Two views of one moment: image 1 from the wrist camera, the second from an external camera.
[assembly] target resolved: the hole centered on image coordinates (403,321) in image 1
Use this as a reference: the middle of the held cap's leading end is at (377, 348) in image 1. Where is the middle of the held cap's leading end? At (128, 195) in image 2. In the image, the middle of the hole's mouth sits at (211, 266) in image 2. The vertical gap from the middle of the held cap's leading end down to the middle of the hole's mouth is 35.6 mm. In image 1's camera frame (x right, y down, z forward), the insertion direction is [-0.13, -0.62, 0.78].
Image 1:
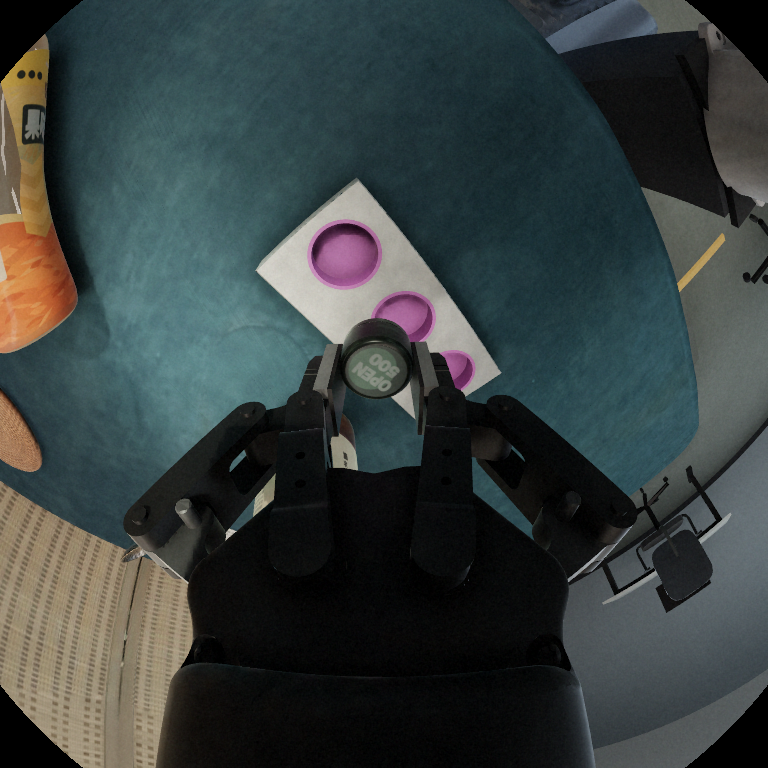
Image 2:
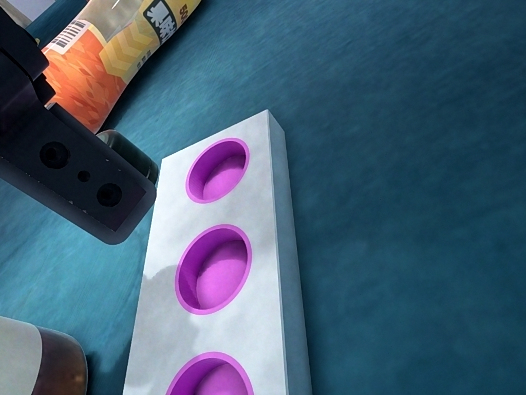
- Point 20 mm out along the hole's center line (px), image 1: (410, 340)
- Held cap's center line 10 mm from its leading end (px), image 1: (376, 360)
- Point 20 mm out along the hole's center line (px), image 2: (176, 246)
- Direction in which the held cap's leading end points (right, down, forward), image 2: [0.55, 0.57, 0.61]
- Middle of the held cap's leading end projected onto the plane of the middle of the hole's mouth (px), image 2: (192, 237)
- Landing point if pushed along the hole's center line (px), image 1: (369, 312)
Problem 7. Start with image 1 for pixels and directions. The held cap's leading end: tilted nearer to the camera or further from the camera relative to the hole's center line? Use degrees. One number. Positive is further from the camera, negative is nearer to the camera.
+5
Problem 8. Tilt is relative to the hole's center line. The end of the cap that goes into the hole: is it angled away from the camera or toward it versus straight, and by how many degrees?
Away from the camera, 5°
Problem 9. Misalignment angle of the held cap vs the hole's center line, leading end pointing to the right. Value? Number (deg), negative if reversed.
+6
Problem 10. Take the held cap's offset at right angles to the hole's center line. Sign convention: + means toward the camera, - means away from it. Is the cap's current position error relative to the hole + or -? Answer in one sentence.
The error is +.
